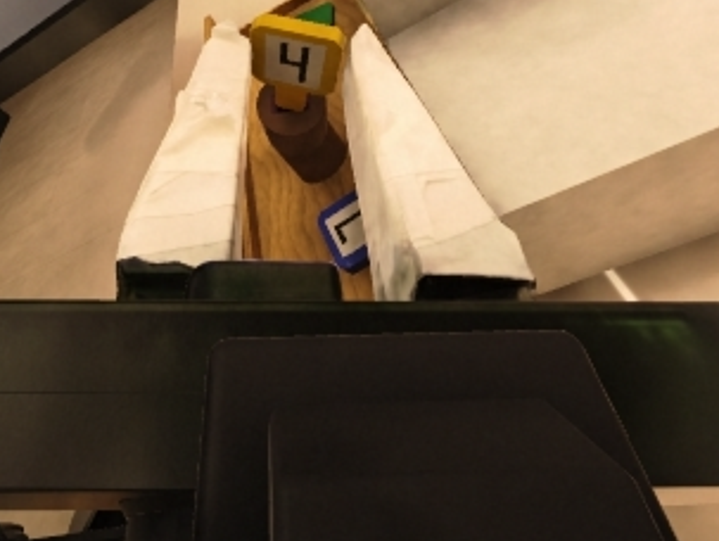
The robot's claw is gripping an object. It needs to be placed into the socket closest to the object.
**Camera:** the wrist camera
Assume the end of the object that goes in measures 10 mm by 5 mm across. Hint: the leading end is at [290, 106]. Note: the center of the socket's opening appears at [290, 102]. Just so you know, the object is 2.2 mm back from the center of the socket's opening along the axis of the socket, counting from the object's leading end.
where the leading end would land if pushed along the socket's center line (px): [290, 108]
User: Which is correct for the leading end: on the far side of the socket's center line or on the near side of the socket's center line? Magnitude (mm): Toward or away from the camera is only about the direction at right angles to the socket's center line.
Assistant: 2 mm to the near side
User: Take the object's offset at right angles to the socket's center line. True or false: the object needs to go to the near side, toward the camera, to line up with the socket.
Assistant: False
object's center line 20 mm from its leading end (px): [294, 69]
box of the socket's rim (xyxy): [274, 92, 307, 112]
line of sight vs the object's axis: 33°
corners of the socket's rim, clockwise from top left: [274, 95], [306, 92], [307, 109], [274, 112]
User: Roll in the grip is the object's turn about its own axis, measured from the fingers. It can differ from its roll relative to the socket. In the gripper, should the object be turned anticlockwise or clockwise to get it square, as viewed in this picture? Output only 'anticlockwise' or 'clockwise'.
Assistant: anticlockwise
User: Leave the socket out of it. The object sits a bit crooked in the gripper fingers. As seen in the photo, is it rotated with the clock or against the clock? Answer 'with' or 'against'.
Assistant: with
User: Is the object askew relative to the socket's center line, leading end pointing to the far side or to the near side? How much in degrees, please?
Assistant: 9° to the near side
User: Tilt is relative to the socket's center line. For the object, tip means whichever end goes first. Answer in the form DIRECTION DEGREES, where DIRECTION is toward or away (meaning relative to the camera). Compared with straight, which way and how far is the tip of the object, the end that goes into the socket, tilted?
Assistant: toward 9
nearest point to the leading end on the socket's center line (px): [290, 100]
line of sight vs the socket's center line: 23°
